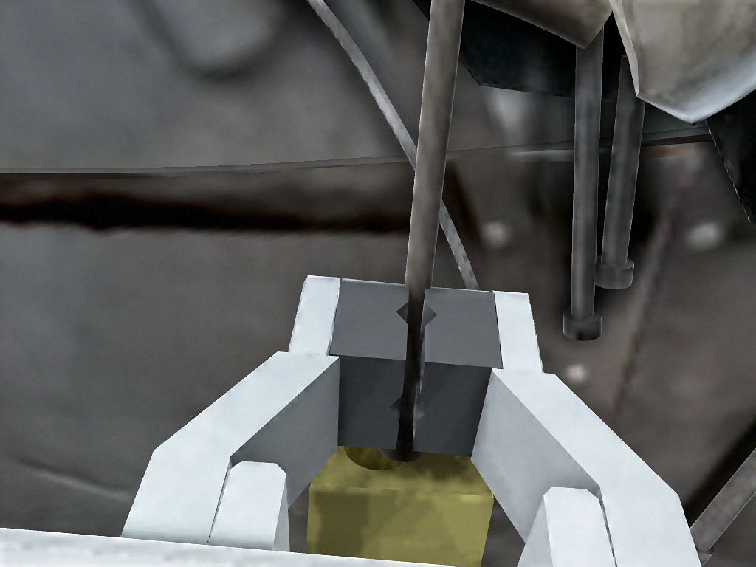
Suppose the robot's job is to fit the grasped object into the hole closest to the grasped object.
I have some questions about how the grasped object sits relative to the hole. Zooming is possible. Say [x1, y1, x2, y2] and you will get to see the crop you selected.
[310, 277, 600, 567]
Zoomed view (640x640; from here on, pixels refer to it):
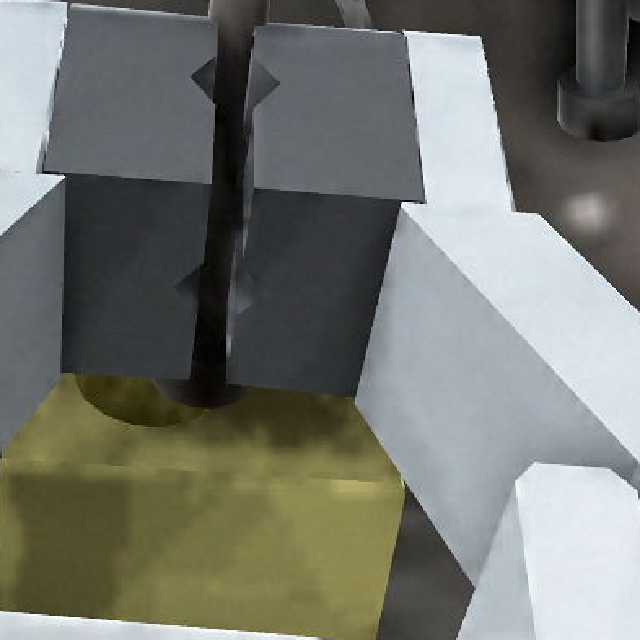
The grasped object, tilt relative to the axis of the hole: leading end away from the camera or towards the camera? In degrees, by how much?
1° away
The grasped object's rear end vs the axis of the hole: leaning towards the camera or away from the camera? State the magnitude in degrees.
1° towards
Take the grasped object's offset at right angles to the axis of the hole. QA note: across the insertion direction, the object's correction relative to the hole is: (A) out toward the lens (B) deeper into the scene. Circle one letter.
B
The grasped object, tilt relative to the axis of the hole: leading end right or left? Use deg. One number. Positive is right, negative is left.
0
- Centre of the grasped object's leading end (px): (200, 371)
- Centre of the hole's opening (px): (148, 374)
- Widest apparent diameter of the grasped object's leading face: 105 px
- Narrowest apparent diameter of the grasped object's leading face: 71 px
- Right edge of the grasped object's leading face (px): (253, 377)
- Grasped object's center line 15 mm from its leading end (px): (219, 201)
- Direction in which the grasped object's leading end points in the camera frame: [-0.07, 0.88, 0.47]
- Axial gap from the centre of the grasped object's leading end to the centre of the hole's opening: 3.6 mm
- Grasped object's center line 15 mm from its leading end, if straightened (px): (220, 198)
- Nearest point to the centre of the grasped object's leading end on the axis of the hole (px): (152, 337)
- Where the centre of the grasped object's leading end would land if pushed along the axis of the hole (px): (196, 409)
